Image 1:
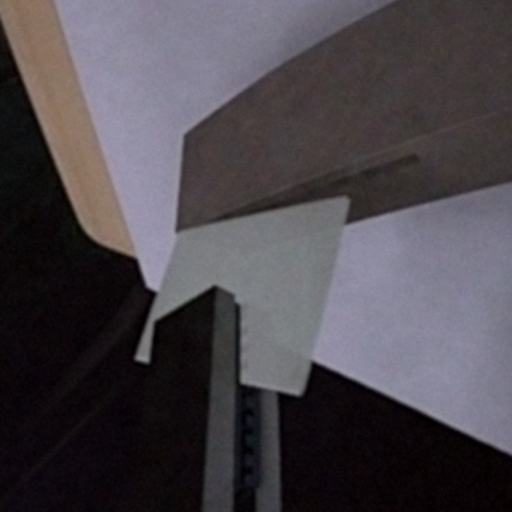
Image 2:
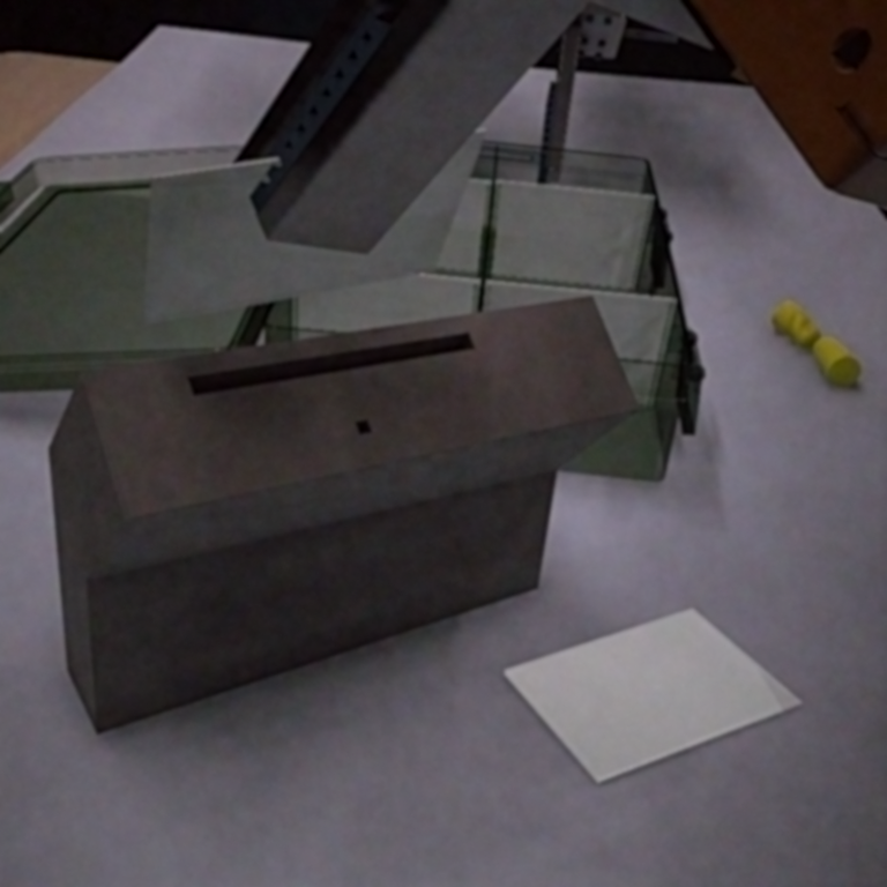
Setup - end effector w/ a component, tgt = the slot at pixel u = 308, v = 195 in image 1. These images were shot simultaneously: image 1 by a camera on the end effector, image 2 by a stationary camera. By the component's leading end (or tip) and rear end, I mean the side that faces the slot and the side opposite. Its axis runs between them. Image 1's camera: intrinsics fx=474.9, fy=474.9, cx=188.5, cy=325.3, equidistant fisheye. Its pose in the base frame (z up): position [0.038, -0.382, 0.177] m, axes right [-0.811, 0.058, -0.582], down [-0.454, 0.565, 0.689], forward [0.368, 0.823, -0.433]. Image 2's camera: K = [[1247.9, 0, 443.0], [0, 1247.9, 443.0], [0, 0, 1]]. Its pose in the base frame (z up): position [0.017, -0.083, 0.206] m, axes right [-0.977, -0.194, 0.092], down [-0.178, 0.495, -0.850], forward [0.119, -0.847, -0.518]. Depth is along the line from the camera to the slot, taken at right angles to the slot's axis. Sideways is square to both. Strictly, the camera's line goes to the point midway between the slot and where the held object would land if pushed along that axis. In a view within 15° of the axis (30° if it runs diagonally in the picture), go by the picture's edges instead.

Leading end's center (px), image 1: (248, 216)
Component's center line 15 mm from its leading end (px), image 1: (232, 272)
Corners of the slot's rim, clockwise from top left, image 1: (222, 222), (414, 153), (423, 161), (232, 226)
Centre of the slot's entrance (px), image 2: (340, 362)
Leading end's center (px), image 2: (296, 295)
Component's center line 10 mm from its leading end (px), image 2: (304, 262)
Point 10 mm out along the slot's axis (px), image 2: (358, 340)
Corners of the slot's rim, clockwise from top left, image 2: (187, 376), (469, 332), (475, 349), (193, 396)
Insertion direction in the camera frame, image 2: [-0.42, 0.37, 0.83]
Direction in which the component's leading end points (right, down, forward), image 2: [-0.25, 0.52, 0.81]
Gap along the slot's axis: 7.7 mm
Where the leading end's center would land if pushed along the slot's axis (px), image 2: (284, 312)
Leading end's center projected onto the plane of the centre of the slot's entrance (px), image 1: (249, 188)
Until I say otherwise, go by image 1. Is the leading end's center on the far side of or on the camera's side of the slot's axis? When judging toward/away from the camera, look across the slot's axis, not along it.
Camera's side
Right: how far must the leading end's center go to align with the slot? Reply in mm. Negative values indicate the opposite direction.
14.9
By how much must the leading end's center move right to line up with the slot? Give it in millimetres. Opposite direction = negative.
14.9
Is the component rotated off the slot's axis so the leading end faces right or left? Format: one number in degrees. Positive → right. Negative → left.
12
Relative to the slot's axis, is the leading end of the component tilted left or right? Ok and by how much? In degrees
Right, 12°
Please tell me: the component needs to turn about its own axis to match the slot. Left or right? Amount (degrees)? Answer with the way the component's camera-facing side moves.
Left, 1°
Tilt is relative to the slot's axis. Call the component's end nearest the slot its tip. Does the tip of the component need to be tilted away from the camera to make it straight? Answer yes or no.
no
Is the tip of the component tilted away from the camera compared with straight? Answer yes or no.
yes
